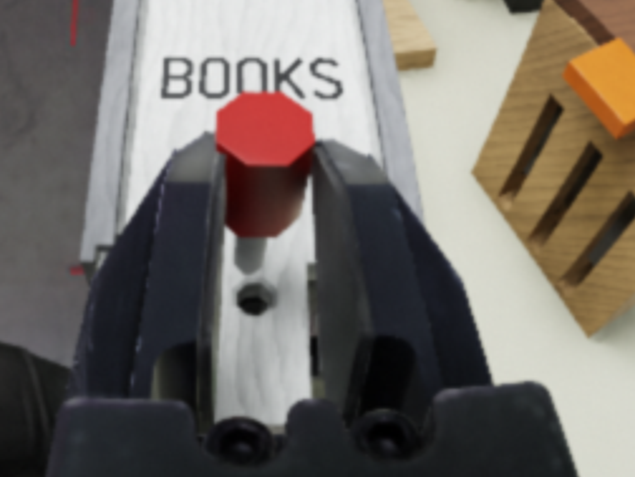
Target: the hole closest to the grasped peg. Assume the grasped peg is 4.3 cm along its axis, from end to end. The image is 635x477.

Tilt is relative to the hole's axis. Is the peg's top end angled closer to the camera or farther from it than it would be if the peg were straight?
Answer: It's angled farther from the camera.
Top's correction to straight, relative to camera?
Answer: 4° toward the camera.
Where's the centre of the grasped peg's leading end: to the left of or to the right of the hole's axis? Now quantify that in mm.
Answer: left, 1.9 mm
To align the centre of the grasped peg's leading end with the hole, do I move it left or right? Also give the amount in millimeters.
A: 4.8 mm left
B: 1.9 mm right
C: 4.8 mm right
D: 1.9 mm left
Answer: B
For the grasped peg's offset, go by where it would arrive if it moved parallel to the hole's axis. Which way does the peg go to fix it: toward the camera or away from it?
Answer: Toward the camera, 2.5 mm.
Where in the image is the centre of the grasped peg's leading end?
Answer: (247, 269)
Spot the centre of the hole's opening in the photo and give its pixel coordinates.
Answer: (254, 297)
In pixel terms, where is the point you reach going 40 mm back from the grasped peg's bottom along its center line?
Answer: (263, 138)
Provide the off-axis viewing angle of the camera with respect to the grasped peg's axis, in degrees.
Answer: 30°
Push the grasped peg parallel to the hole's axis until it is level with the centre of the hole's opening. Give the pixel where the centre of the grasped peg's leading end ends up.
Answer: (246, 285)
